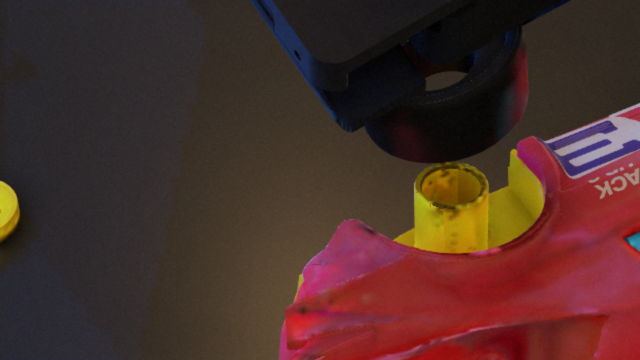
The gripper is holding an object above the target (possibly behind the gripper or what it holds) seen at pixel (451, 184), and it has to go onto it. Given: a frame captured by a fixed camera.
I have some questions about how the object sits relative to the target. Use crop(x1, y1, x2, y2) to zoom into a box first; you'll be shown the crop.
crop(320, 10, 560, 250)
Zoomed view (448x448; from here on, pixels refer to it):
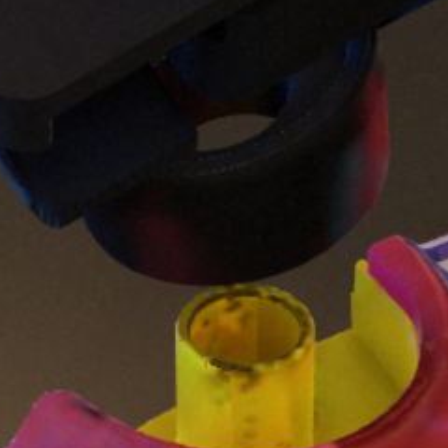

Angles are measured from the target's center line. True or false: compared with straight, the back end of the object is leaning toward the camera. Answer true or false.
true

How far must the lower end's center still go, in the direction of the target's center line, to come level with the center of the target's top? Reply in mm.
26 mm

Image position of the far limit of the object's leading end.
[230, 62]

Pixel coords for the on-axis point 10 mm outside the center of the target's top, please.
[245, 273]

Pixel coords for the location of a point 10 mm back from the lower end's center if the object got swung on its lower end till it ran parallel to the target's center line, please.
[233, 113]

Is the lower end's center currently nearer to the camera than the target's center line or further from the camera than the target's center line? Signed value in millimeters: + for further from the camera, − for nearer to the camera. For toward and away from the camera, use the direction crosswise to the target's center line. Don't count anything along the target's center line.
3

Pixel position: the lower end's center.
[233, 170]

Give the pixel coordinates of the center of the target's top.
[245, 326]

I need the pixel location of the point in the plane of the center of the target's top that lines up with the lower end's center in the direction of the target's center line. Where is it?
[233, 313]

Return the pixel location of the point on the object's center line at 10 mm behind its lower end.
[220, 120]

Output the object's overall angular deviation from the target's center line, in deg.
13
